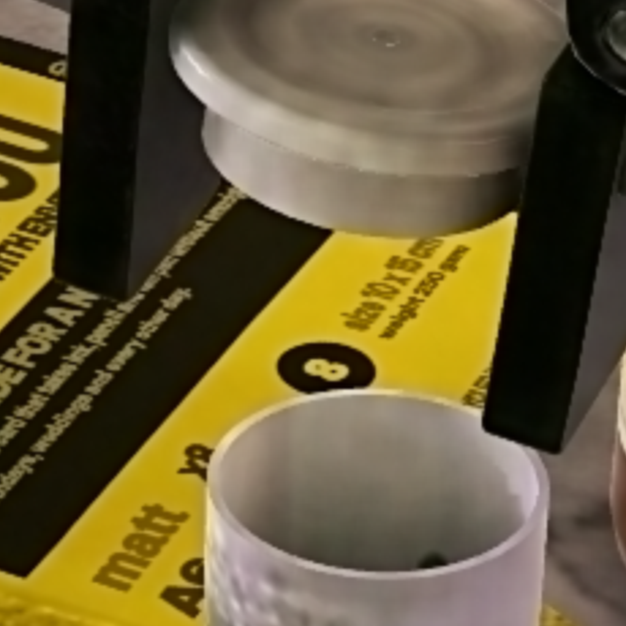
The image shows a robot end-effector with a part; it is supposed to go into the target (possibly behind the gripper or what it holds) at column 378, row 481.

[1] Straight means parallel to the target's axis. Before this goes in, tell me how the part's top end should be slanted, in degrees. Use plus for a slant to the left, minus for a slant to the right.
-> +6°
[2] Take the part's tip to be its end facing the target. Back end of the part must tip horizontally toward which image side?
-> Left
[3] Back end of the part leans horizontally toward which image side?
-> Right
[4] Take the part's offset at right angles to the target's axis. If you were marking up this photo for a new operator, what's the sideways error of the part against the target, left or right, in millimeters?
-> Left, 2.4 mm
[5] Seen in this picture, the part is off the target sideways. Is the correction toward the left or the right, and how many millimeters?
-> Toward the right, 2.4 mm
